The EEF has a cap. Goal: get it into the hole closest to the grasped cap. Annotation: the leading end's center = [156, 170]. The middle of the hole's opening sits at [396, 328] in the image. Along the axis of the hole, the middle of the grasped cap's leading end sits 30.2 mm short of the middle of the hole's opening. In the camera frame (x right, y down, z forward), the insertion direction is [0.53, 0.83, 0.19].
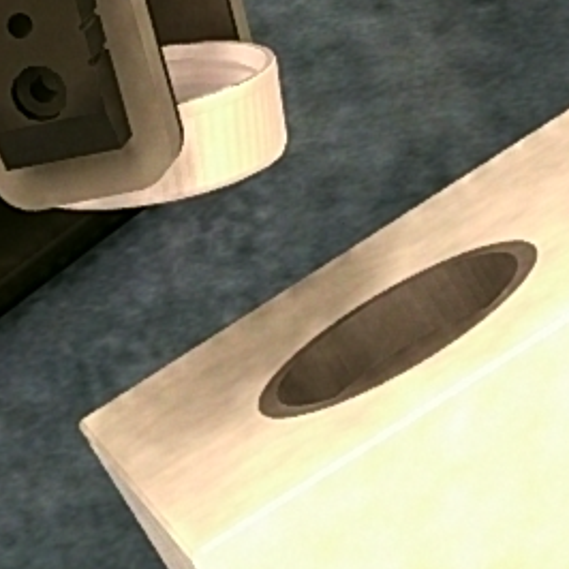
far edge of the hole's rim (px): [376, 300]
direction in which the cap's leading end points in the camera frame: [0.19, 0.94, 0.29]
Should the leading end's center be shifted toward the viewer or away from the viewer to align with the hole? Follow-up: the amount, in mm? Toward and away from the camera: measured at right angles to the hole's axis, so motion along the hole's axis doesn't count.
6.9 mm toward
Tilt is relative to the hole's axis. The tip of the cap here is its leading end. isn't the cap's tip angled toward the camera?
no
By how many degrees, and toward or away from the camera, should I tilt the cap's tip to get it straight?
5 degrees, toward the camera.
